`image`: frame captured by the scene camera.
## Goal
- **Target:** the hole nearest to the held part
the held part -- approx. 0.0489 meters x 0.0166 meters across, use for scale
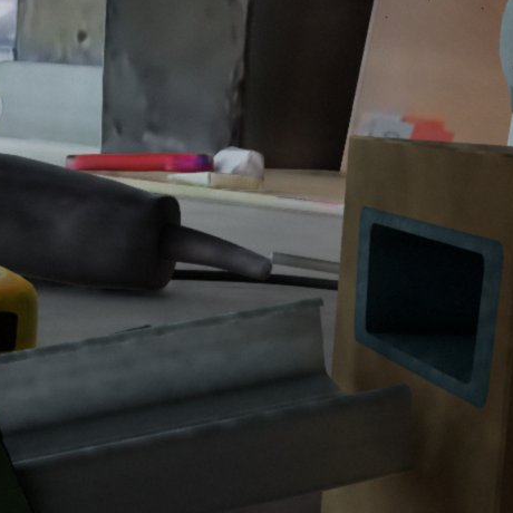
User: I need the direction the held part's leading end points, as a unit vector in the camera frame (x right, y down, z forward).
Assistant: [0.95, -0.16, 0.28]

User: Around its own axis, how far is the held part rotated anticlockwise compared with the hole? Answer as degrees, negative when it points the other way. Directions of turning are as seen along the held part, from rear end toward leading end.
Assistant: -10

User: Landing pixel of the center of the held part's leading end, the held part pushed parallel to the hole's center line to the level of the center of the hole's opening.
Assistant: (389, 379)

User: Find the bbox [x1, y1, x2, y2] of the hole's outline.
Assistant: [362, 221, 484, 388]

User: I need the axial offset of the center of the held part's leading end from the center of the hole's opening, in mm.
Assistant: 5.2 mm

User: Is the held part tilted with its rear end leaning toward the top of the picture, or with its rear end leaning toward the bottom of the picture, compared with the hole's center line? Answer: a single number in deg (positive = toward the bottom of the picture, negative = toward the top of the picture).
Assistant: 12

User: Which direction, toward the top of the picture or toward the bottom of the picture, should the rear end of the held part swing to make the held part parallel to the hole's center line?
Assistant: up

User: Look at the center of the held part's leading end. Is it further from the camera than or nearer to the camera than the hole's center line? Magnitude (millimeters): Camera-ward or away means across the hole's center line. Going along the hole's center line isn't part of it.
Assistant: further, 13.0 mm

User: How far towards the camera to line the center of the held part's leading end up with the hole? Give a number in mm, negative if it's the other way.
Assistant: 13.0

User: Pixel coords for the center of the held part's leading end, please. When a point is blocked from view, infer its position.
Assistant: (362, 379)

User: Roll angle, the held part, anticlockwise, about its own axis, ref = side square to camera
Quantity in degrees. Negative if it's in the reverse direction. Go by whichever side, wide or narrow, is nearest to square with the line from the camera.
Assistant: -26

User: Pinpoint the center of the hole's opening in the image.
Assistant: (417, 297)

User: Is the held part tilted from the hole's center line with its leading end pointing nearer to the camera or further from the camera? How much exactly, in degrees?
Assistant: nearer, 2 deg
